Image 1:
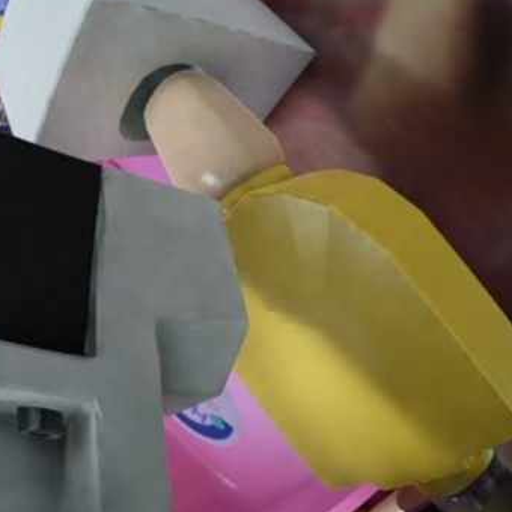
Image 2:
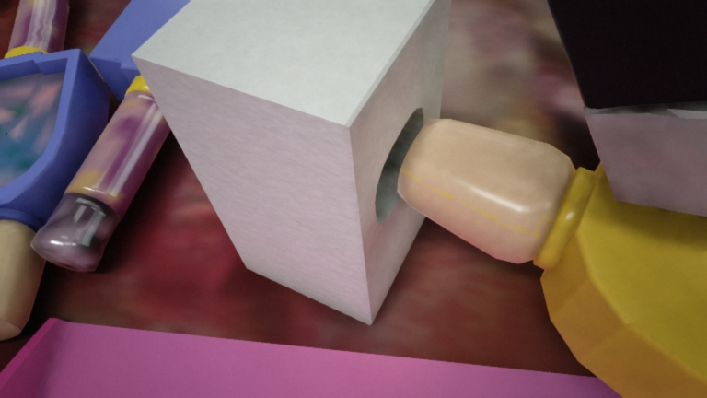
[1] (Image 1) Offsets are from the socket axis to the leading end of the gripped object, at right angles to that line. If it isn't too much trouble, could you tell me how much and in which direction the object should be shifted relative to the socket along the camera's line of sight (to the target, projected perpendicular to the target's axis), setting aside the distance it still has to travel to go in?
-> 2.3 mm away from the camera

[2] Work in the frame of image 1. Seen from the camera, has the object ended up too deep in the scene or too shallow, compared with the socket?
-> Too shallow

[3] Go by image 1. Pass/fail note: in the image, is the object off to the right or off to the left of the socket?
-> Off to the right

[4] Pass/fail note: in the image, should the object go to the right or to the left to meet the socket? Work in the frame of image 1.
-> To the left

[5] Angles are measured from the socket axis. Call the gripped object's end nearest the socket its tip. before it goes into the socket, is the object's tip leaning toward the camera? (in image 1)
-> yes
